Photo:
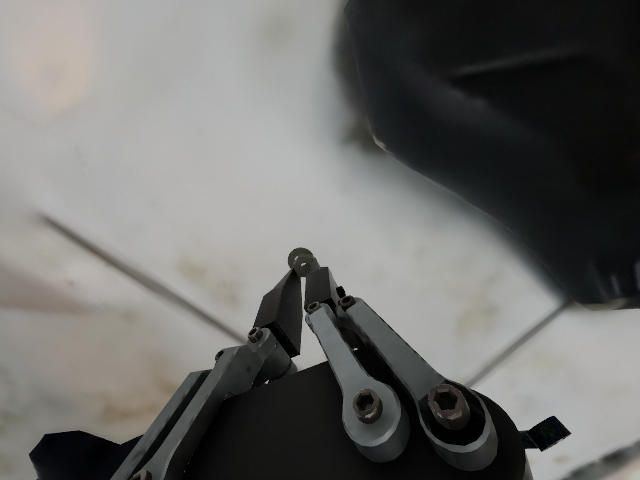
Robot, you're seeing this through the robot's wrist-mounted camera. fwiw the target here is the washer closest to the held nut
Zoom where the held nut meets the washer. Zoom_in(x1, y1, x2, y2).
zoom_in(250, 230, 350, 330)
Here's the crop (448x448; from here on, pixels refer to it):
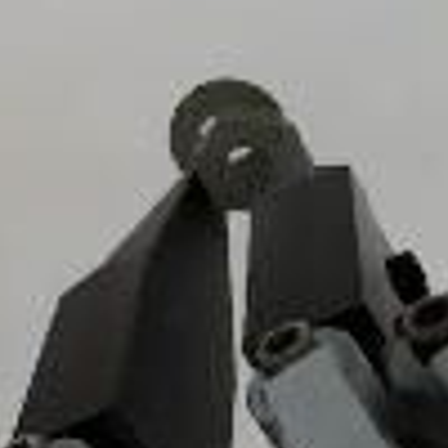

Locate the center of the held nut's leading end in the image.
(249, 149)

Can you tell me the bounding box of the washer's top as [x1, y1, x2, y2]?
[169, 83, 287, 194]

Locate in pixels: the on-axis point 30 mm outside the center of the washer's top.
(218, 232)

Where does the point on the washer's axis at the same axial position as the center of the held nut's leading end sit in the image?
(227, 147)

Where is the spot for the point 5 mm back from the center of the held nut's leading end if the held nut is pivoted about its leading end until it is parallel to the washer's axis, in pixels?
(248, 163)

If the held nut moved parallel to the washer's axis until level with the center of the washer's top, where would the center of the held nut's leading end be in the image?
(249, 141)

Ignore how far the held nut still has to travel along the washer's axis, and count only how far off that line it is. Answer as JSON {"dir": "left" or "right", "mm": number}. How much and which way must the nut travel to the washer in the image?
{"dir": "left", "mm": 3.2}
